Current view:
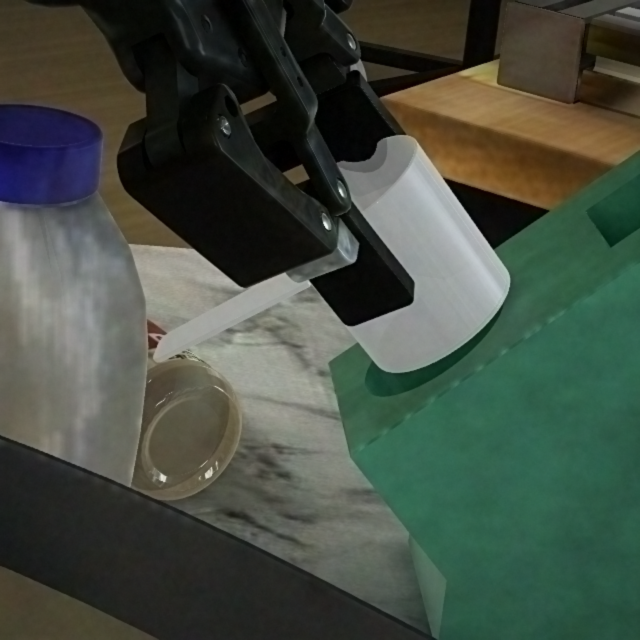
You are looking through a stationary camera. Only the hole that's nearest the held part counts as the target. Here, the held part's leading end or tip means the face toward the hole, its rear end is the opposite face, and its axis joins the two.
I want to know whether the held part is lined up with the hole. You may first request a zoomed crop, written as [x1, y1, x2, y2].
[270, 140, 600, 470]
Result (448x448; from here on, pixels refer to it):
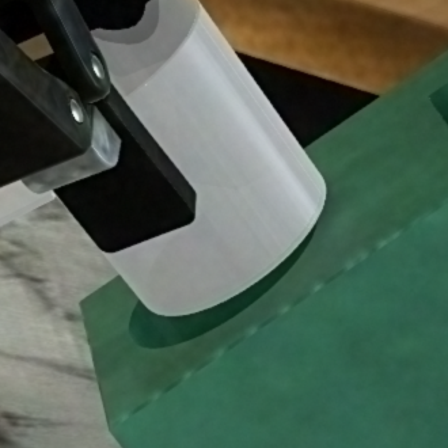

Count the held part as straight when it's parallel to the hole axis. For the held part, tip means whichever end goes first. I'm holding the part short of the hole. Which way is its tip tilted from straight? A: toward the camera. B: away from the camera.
B
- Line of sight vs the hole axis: 68°

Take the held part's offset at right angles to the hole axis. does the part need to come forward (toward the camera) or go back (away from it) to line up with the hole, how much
forward, 2 mm

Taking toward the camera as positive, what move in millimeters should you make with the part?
2 mm
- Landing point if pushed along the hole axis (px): (241, 252)
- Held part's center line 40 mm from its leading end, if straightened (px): (127, 98)

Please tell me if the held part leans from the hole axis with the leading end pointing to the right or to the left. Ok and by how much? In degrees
0°
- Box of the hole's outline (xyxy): [129, 196, 317, 348]
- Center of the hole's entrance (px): (222, 271)
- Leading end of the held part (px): (236, 244)
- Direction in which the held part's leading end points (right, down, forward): [0.56, 0.74, 0.37]
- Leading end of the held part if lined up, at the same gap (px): (216, 264)
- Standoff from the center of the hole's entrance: 2 mm
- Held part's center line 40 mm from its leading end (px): (128, 99)
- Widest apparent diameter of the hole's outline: 227 px
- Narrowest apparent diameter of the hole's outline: 84 px
